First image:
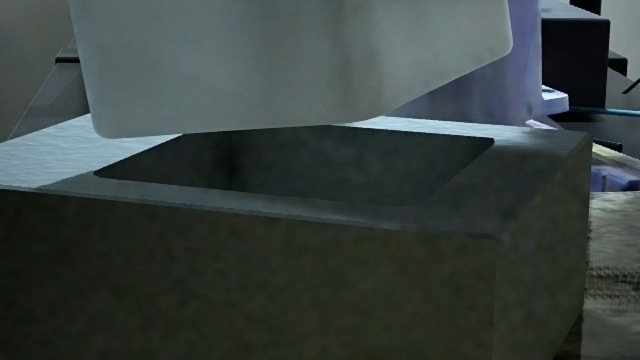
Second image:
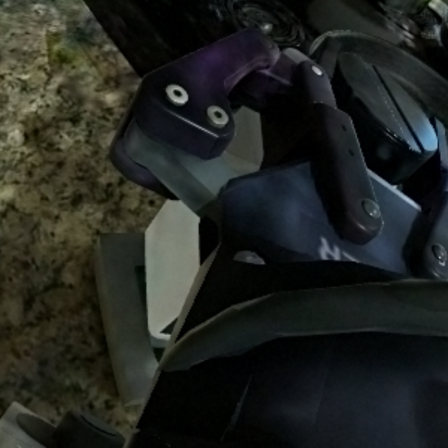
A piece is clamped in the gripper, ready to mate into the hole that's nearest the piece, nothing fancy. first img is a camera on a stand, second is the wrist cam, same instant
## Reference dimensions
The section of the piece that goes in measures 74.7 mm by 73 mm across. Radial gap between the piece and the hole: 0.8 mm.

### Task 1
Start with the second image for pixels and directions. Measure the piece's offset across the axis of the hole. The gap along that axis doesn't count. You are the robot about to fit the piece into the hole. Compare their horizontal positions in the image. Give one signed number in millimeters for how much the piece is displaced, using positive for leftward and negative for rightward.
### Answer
+3.7 mm
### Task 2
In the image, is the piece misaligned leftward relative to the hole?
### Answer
Yes
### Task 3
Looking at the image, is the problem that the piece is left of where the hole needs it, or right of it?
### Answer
It's left of it.
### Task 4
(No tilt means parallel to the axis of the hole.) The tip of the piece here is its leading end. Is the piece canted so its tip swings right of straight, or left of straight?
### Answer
Left
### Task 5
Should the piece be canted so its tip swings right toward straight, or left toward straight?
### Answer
Right
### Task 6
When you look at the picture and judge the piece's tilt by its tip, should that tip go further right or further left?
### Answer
The tip should go further right.
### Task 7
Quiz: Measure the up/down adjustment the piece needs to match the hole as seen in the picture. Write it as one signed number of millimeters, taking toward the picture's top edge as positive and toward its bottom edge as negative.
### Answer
-2.1 mm
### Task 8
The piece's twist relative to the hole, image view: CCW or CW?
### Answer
CW
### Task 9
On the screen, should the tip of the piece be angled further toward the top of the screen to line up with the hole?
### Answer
Yes
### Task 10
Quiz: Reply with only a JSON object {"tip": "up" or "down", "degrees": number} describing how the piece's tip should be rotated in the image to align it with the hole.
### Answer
{"tip": "up", "degrees": 7}
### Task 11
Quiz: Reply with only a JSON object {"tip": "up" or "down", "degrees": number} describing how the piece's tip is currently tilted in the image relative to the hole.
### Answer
{"tip": "down", "degrees": 7}
